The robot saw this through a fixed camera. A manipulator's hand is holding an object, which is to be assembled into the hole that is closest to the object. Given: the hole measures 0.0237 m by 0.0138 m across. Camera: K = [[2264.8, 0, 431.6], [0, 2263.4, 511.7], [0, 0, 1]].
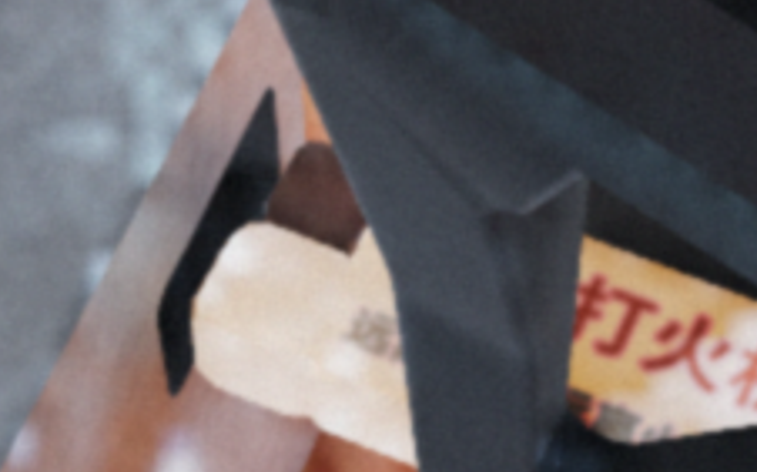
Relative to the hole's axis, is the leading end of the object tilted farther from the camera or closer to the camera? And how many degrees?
0.5° closer
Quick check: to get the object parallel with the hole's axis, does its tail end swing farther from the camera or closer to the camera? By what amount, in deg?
0.5° closer
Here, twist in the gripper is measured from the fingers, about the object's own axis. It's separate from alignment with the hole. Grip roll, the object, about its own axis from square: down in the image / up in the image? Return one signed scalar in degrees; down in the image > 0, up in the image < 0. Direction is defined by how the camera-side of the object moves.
1.4
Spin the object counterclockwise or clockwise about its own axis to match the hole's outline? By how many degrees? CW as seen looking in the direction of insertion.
1.3° clockwise
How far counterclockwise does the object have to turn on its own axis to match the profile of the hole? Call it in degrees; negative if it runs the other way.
-1.3
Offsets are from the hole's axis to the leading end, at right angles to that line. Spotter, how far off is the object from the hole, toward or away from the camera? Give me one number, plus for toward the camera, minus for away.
+5.7 mm
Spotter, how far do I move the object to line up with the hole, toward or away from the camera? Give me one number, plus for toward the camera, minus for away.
-5.7 mm
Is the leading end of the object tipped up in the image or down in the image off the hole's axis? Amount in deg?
4.7° up
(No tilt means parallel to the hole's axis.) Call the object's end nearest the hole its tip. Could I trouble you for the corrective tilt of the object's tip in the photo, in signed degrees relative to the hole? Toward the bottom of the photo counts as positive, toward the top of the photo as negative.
+4.7°
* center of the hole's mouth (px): (222, 242)
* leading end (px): (237, 250)
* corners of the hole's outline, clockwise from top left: (273, 75), (282, 184), (171, 409), (154, 308)
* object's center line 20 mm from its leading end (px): (479, 344)
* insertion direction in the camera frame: [-0.94, -0.29, 0.16]
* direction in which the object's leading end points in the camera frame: [-0.92, -0.37, 0.14]
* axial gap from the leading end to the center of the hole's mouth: 3.0 mm
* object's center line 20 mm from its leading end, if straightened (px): (486, 324)
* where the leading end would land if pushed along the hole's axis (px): (201, 239)
